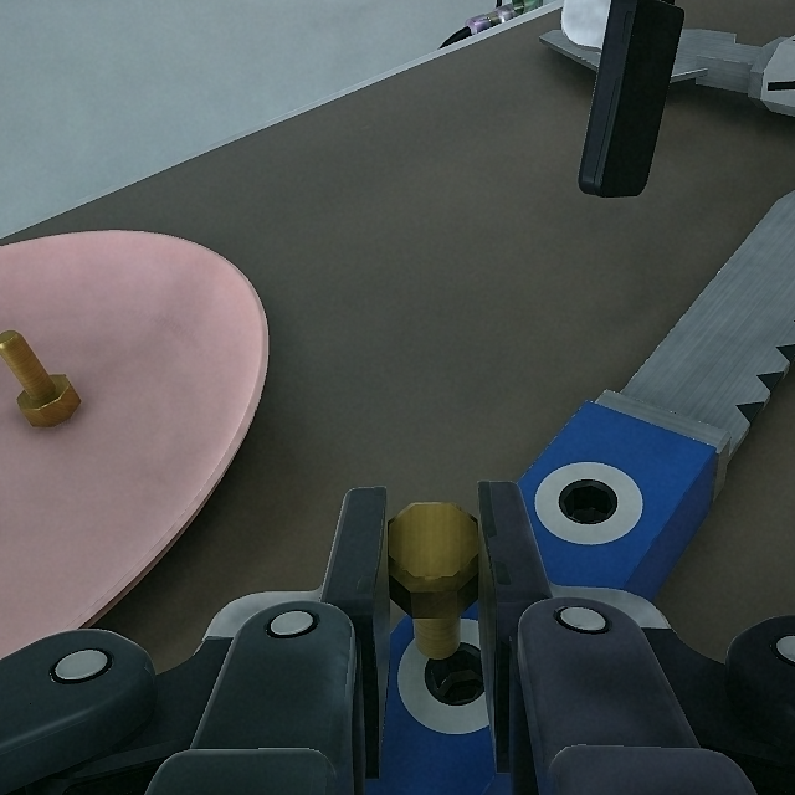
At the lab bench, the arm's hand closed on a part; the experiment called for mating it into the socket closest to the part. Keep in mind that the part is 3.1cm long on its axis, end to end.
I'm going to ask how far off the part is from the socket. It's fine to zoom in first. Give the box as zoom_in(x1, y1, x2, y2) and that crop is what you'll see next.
zoom_in(310, 550, 520, 760)
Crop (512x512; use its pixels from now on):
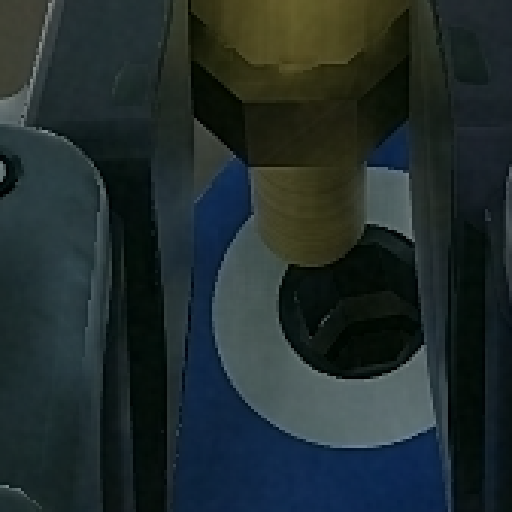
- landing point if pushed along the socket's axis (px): [316, 245]
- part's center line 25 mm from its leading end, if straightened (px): [247, 26]
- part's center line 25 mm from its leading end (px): [301, 27]
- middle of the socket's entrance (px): [357, 298]
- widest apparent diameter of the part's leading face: 104 px
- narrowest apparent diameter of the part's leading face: 96 px
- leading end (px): [310, 227]
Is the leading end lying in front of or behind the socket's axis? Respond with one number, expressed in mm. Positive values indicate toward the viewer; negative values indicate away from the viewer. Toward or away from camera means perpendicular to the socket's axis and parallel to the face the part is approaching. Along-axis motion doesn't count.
-4.9
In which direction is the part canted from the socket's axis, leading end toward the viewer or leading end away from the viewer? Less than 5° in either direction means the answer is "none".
none
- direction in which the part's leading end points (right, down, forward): [0.06, 0.73, 0.69]
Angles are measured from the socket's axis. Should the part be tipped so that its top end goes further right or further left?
left
